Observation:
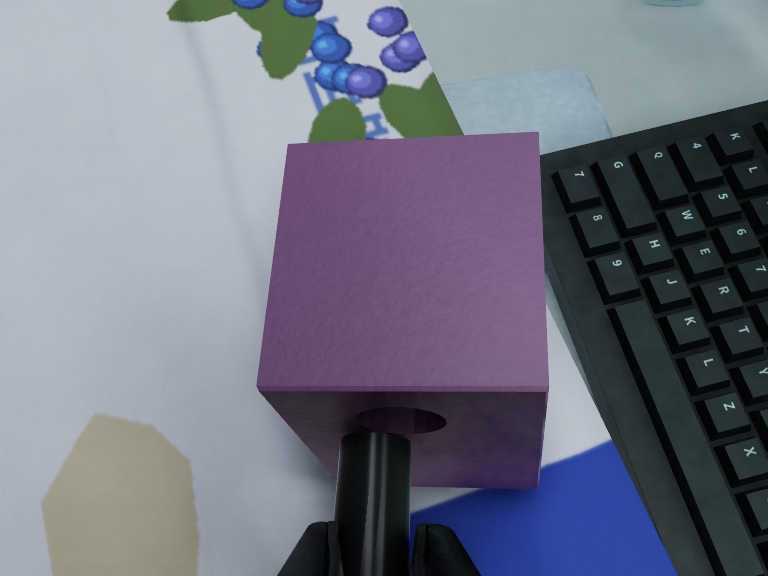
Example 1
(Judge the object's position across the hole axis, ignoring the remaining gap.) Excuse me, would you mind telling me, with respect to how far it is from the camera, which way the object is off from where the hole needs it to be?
Too far from the camera
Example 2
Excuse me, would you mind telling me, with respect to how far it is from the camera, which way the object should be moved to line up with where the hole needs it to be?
Nearer the camera
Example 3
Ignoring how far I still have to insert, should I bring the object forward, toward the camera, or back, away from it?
I should bring it forward.
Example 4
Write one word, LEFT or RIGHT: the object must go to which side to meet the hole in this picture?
RIGHT
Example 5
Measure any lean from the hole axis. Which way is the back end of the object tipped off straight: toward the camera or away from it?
The back end is tipped away from the camera.
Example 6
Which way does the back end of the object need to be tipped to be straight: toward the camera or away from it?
The back end needs to be tipped toward the camera.
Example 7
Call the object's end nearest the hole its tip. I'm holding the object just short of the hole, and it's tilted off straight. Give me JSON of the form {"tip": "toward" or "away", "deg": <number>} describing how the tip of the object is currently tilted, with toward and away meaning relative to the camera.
{"tip": "toward", "deg": 2}
